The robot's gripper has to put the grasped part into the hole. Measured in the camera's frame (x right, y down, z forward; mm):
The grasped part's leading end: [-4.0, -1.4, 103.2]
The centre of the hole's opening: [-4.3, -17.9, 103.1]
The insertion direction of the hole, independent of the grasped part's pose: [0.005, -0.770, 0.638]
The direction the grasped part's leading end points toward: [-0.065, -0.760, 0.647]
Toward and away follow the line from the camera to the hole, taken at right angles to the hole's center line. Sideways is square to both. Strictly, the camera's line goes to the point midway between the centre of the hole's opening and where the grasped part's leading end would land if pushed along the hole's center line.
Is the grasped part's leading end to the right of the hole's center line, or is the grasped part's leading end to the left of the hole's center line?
right

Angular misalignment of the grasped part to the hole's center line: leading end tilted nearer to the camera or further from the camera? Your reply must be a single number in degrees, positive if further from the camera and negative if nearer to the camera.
1.0

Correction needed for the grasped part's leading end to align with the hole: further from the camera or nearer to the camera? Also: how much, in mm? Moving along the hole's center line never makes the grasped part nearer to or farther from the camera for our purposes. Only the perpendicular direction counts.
10.4 mm nearer

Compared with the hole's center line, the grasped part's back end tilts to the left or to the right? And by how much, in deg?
3.9° right
